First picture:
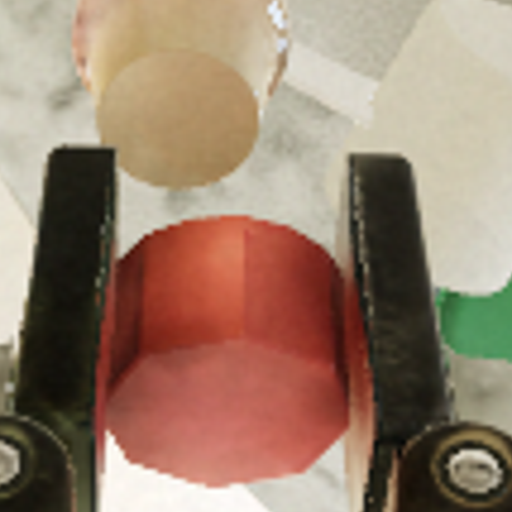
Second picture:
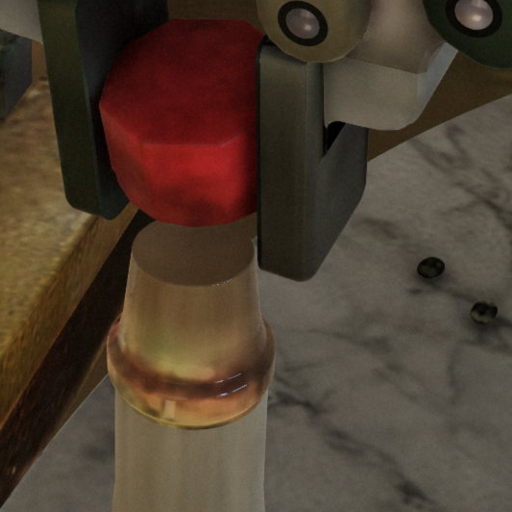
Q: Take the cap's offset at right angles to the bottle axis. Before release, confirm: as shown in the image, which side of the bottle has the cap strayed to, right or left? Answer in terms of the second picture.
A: Right
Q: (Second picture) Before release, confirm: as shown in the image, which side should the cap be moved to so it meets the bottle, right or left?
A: Left
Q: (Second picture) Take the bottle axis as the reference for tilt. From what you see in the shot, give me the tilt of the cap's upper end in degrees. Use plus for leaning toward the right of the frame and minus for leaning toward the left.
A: -6°
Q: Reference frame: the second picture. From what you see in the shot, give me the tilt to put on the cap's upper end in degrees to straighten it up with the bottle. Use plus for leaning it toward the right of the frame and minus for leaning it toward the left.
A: 6°
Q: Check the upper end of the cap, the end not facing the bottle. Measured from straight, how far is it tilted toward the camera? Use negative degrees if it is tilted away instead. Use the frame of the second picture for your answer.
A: 13°
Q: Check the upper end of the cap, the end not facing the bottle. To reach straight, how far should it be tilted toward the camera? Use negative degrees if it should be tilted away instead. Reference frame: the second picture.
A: -13°
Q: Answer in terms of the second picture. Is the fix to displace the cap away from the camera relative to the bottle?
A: Yes
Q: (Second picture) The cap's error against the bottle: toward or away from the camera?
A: Toward
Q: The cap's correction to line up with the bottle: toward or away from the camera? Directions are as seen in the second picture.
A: Away
